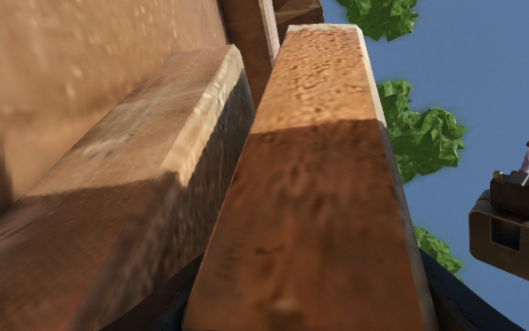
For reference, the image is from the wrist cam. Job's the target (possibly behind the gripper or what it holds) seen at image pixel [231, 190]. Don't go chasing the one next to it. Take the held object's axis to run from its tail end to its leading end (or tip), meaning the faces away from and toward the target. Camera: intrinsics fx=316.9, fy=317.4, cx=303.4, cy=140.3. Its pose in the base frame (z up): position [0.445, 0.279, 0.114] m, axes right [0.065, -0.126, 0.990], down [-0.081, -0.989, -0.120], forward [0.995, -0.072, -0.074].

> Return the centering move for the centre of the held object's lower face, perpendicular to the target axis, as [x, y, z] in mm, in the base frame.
[-2.4, -6.4, 0.0]
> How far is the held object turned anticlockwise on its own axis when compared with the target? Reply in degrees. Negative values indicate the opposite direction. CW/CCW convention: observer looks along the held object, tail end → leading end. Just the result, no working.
2.0
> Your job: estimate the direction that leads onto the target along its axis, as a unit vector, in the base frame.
[0.00, 0.00, -1.00]
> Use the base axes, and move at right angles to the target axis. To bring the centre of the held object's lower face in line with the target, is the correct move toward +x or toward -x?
-x
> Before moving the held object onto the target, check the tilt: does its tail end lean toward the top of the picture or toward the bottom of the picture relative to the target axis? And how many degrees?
7.3 degrees down
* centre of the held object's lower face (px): [274, 172]
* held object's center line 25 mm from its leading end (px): [321, 173]
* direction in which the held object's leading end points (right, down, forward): [-1.00, -0.01, 0.08]
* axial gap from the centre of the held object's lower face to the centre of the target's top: 23 mm
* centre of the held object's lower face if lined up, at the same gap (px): [275, 185]
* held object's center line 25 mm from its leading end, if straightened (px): [321, 166]
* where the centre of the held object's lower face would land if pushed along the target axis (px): [231, 177]
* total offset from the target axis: 7 mm
